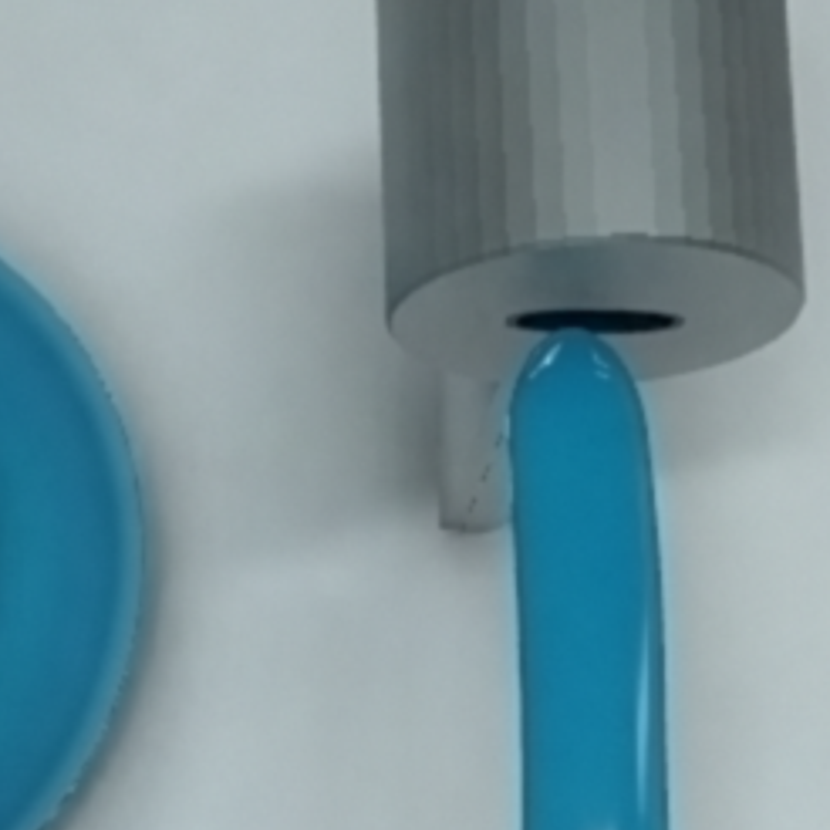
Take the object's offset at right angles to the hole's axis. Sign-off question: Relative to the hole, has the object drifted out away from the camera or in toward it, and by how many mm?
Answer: In toward the camera, 4.8 mm

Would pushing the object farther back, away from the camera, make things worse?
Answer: No

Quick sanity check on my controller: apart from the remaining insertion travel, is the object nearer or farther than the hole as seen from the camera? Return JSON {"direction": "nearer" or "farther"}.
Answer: {"direction": "nearer"}

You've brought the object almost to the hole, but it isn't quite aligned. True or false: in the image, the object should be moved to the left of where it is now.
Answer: False

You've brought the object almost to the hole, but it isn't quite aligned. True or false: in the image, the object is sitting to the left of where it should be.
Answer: True

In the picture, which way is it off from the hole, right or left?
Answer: left
